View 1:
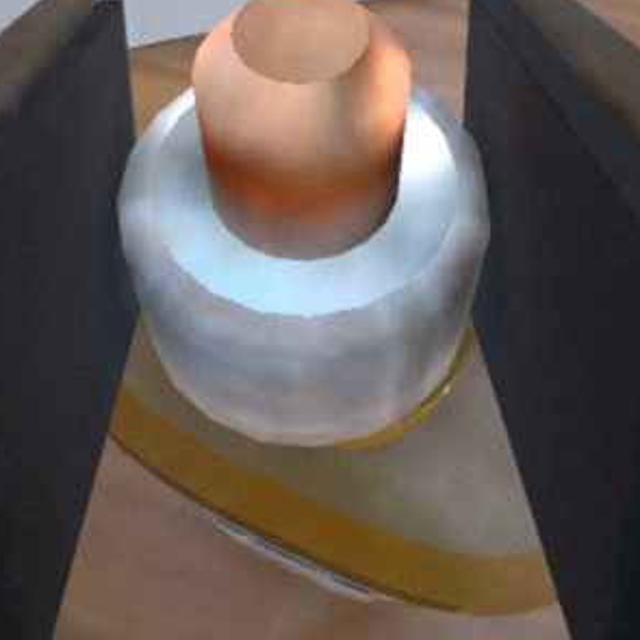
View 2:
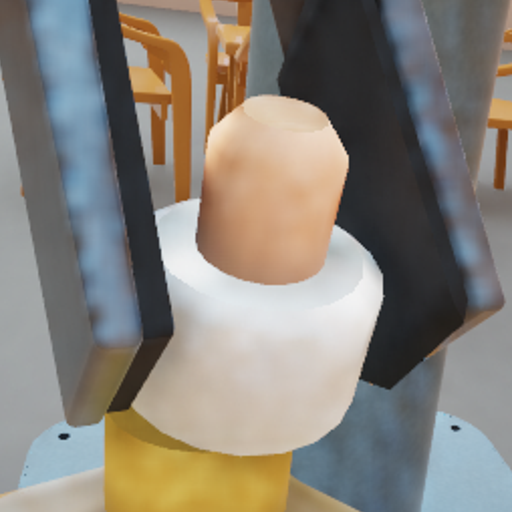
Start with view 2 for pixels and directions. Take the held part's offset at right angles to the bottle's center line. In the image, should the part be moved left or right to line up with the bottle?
Left

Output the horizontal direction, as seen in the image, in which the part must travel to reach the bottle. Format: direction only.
left

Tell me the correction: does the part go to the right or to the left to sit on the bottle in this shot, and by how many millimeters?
To the left, 4 millimeters

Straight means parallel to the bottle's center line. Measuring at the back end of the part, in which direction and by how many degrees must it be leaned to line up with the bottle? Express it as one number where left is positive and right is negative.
+4°

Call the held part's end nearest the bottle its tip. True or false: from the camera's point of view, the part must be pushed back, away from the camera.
False

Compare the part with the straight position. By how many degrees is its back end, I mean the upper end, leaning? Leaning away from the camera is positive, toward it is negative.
-12°

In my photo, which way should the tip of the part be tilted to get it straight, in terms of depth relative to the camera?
Toward the camera

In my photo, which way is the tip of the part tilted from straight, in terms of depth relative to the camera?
Away from the camera
